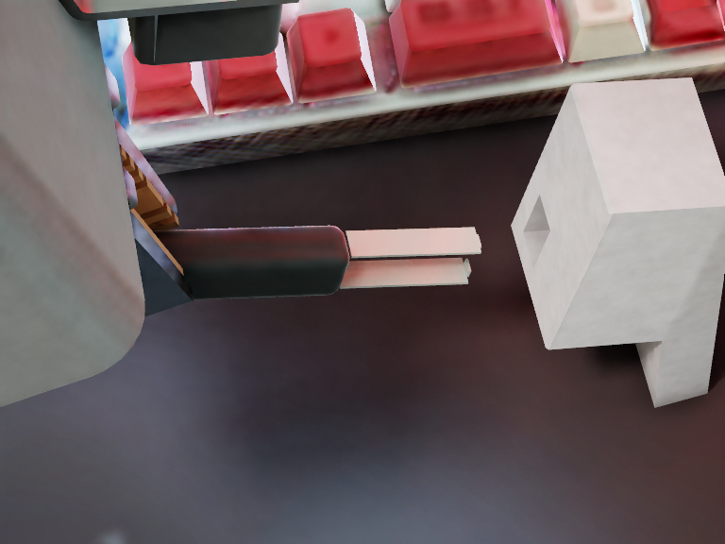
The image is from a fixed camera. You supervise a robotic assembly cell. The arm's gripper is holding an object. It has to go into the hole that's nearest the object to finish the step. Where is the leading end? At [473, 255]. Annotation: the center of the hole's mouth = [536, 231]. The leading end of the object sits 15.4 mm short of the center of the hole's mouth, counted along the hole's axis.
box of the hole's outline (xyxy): [523, 193, 550, 268]
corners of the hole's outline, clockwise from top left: [539, 193], [550, 230], [533, 268], [523, 232]
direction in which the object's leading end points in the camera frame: [0.96, -0.03, 0.29]
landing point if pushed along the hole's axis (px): [548, 250]
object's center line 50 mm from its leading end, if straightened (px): [223, 273]
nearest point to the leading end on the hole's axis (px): [462, 236]

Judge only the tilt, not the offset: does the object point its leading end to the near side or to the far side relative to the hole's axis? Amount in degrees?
far side, 1°

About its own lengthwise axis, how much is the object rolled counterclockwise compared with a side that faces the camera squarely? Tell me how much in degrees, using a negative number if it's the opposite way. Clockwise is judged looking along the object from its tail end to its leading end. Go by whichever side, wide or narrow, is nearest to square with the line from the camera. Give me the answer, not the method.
36

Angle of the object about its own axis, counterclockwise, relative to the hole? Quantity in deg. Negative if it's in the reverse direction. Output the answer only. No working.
2

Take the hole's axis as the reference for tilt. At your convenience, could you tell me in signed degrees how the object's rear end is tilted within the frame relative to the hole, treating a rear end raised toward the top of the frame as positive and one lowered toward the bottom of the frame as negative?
+2°

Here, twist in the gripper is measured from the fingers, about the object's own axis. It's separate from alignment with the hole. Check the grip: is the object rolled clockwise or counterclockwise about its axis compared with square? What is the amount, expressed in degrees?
counterclockwise, 3°

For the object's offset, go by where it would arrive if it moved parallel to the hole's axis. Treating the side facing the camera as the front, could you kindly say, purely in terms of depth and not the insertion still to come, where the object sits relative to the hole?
In front of it

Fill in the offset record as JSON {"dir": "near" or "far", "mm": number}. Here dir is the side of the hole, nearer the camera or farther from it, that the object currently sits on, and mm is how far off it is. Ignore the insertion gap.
{"dir": "near", "mm": 6.0}

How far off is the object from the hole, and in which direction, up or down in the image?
3.9 mm down

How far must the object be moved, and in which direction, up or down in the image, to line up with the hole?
3.9 mm up
